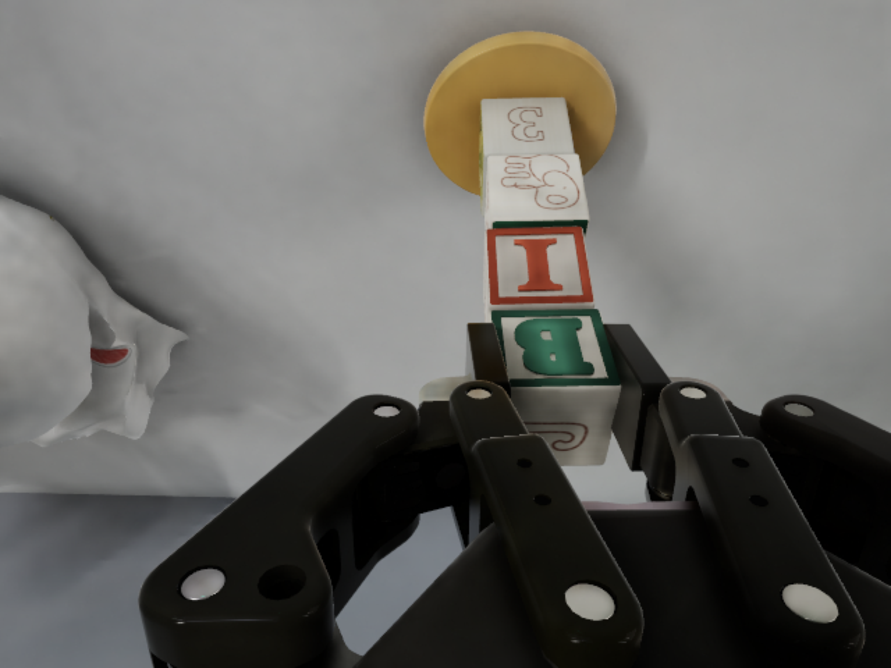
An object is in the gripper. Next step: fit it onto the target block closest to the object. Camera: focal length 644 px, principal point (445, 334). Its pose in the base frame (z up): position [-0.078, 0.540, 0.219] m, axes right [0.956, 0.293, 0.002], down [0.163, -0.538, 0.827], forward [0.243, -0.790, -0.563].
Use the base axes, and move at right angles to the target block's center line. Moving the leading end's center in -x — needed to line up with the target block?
no
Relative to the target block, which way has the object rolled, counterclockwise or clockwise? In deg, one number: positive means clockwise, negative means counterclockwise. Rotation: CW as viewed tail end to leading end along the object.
1
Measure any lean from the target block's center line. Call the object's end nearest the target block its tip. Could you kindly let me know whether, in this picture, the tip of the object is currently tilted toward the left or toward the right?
The tip is tilted toward the left.
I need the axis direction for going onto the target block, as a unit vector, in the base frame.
[0.00, 0.00, -1.00]
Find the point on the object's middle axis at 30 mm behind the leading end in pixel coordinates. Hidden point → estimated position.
(553, 429)
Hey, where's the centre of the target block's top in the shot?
(537, 335)
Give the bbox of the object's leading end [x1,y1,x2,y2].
[485, 306, 600, 387]
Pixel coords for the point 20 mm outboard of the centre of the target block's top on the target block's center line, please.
(543, 394)
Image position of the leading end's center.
(539, 349)
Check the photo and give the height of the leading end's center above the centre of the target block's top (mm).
8.2 mm
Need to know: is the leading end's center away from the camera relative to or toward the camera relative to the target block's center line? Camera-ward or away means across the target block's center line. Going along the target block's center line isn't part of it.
toward
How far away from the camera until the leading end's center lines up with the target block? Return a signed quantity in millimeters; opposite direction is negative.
5.1
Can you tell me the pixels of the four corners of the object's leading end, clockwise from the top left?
(488, 308), (600, 306), (585, 386), (485, 387)
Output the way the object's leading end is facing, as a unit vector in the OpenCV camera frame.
[-0.01, -0.65, 0.76]
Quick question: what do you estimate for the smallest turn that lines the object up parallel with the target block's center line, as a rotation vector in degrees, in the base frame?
[15, 4, 0]
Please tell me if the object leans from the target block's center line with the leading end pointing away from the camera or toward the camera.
away
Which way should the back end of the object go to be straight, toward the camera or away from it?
Away from the camera, by 15°.
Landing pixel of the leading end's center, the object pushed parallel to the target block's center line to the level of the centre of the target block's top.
(537, 325)
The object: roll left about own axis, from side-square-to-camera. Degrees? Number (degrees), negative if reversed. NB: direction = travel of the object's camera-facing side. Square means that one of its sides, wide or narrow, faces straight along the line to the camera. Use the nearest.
-12
